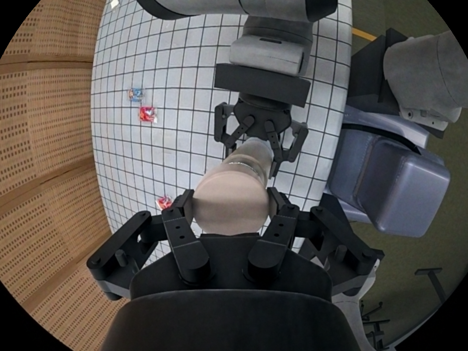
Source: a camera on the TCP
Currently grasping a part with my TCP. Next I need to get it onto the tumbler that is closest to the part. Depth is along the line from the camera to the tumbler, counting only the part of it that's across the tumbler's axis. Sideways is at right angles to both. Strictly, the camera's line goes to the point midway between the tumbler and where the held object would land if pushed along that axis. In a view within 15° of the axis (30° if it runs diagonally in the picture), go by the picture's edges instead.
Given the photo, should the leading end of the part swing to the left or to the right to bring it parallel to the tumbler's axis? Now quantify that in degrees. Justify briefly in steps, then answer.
Leading end at (230, 197)
20 mm back along its center line: (230, 207)
If it were straight, that would be at (224, 208)
The difference has a component of 5.3 px to the right
At about 1.22 px/mm, that's 5.3 / 1.22 = 4.3 mm
Its rear end leans asin(4.3 / 20) = 12° that way, so its leading end points to the left
Answer: right, 12°
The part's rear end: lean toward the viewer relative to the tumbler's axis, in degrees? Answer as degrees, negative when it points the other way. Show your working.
Leading end at (230, 197)
20 mm back along its center line: (230, 207)
If it were straight, that would be at (224, 208)
The difference has a component of 3.7 px toward the viewer
At about 0.99 px/mm, that's 3.7 / 0.99 = 3.7 mm
Its rear end leans asin(3.7 / 20) = 11° that way, so its leading end points away from the viewer
Answer: 11
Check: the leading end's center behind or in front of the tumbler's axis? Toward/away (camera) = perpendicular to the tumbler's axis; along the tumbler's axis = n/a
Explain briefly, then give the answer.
Leading end at (230, 197), tumbler at (237, 186)
Gap along the axis ≈ 38.4 mm
Pushed straight on, it lands at (240, 181)
Its miss has a component of 5.7 px toward the viewer
Scale that way ≈ 0.8 px/mm
Offset = 5.7 / 0.8 = 7.1 mm
Answer: in front
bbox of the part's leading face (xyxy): [196, 163, 264, 225]
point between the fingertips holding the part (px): (230, 198)
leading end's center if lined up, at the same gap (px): (227, 202)
